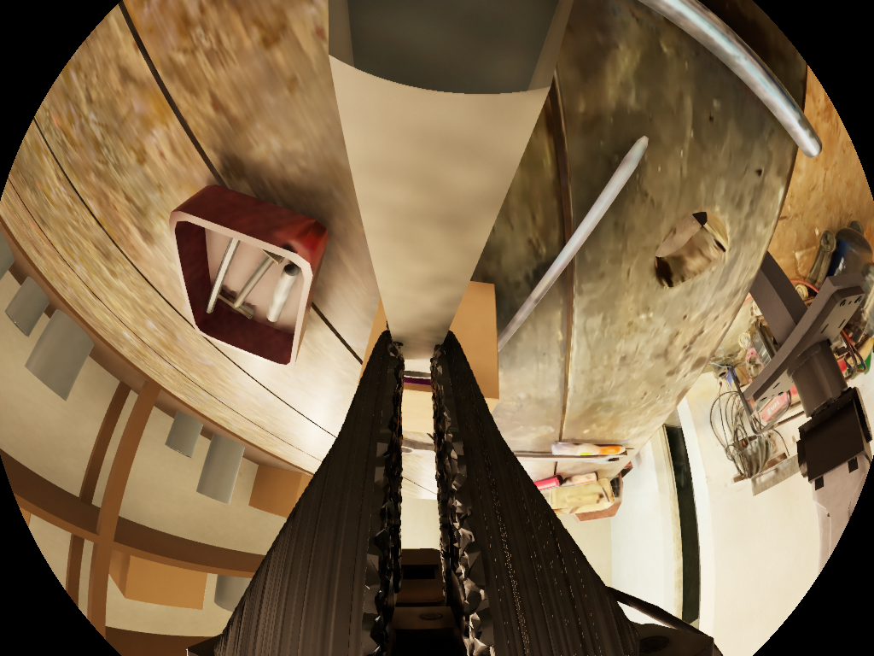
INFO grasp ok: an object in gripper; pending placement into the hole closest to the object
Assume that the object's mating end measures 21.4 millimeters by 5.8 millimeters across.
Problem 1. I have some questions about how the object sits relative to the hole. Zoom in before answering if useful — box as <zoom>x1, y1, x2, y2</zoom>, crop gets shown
<zoom>240, 190, 540, 490</zoom>
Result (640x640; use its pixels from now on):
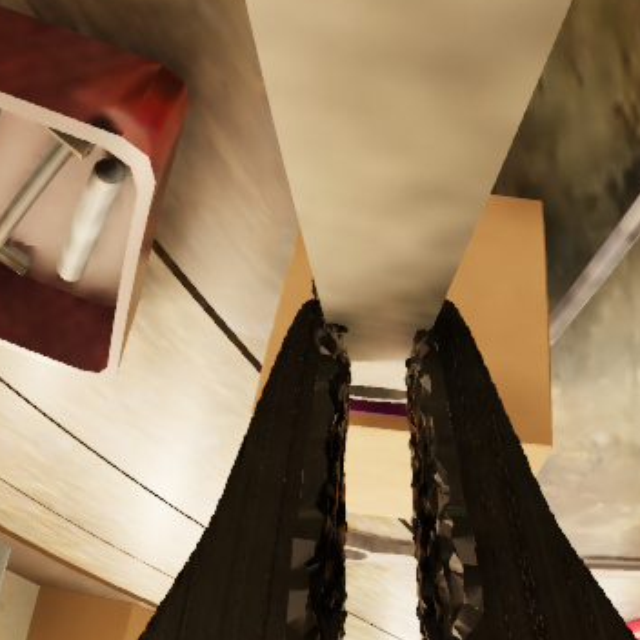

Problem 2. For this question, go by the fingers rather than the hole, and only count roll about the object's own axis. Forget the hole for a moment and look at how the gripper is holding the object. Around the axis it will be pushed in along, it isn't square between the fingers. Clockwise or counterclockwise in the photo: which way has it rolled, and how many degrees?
clockwise, 6 degrees

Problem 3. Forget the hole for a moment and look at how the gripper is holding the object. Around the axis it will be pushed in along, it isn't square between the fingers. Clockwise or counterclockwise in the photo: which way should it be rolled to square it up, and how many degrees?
counterclockwise, 6 degrees

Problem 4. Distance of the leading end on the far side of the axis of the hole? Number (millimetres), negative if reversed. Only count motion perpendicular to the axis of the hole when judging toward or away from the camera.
-0.4

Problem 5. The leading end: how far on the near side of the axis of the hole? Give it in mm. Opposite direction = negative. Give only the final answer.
0.4

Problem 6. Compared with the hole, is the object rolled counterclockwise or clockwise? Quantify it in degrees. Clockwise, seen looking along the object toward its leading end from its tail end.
2° counterclockwise

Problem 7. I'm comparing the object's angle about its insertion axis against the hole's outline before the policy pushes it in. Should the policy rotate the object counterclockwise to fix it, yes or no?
No.

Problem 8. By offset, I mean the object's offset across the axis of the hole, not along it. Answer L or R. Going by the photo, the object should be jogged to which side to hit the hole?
R

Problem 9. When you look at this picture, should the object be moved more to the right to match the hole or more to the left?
right

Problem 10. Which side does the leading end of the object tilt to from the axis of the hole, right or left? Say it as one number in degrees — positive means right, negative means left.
-1

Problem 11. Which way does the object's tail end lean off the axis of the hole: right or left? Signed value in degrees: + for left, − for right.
-1

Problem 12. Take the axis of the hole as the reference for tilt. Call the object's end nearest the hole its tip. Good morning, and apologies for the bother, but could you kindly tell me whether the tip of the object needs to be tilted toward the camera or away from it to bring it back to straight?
Toward

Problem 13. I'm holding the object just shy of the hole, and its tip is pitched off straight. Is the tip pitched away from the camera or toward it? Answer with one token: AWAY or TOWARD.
AWAY

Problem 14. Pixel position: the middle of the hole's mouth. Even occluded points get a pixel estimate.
(407, 398)

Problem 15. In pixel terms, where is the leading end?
(374, 385)

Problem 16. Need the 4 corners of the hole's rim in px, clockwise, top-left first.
(348, 373), (470, 386), (469, 423), (342, 409)

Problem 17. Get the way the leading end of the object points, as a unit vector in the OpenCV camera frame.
[-0.08, 0.27, 0.96]

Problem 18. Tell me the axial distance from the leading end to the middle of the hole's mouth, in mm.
4.6

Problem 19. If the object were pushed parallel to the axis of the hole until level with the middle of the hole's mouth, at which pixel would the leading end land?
(373, 397)
